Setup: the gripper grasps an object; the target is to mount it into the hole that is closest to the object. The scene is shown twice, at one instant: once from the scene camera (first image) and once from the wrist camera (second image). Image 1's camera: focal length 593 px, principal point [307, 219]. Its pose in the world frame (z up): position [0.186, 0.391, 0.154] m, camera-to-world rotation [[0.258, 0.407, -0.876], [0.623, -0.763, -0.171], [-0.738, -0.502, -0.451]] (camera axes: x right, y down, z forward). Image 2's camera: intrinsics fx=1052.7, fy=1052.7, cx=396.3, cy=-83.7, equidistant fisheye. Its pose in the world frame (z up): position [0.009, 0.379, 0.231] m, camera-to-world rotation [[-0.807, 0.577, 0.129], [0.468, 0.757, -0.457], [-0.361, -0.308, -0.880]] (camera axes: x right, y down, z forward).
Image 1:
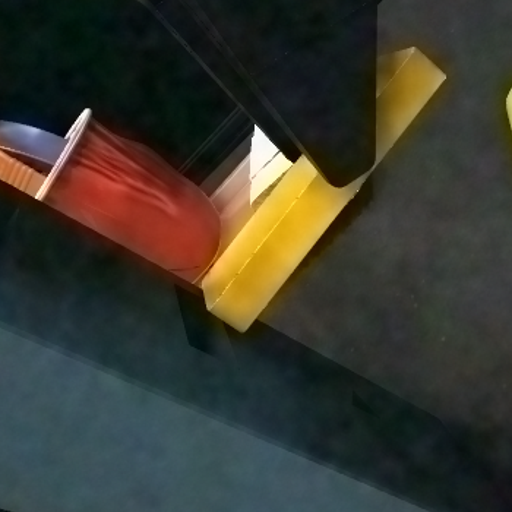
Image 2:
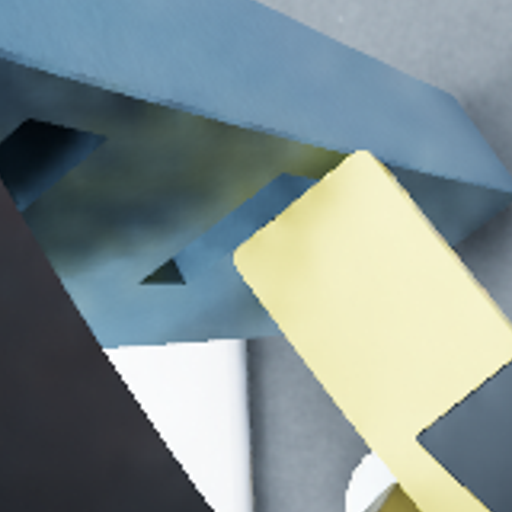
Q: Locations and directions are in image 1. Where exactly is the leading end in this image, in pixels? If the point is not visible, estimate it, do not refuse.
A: [219, 307]
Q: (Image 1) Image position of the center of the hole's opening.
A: [204, 323]
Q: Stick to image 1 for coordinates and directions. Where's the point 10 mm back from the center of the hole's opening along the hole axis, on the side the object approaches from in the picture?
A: [230, 288]
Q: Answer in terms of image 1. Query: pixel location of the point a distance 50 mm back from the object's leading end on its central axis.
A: [347, 145]
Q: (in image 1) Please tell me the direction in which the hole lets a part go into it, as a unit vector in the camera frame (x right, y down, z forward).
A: [-0.60, 0.79, 0.10]
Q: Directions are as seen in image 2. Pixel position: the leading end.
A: [304, 204]
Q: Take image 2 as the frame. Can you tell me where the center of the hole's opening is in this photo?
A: [230, 232]
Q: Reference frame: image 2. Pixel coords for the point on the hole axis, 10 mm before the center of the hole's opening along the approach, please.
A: [265, 291]
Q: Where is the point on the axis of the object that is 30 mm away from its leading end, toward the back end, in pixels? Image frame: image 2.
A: [432, 369]
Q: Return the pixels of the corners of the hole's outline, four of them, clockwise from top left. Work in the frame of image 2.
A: [137, 283], [282, 172], [323, 180], [186, 284]
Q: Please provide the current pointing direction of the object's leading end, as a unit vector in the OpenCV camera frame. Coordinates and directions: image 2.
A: [-0.60, -0.68, 0.42]
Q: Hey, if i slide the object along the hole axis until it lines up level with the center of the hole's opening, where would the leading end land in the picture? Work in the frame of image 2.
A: [299, 196]
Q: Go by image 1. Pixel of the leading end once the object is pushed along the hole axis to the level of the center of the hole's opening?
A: [216, 312]
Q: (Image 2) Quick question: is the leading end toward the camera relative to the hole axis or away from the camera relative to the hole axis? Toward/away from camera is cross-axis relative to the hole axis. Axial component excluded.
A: Away
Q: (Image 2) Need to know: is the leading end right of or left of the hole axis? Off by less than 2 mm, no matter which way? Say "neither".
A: Right
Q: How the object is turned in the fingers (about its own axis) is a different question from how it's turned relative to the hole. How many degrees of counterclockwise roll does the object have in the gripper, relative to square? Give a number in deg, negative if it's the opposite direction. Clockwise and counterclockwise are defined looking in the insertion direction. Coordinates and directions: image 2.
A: -9
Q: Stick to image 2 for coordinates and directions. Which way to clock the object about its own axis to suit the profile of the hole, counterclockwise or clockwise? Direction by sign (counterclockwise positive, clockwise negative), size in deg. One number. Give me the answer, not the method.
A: 11
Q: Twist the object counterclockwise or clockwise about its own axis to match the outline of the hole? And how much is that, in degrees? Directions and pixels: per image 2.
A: Counterclockwise, 11 deg
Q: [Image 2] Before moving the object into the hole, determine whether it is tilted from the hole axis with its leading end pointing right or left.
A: Left
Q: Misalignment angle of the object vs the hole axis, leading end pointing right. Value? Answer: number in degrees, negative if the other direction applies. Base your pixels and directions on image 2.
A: -5
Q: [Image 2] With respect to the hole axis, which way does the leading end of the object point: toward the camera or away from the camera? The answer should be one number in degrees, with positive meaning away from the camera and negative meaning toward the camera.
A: -2
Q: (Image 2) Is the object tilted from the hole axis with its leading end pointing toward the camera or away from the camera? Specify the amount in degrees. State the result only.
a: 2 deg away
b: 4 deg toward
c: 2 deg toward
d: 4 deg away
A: c
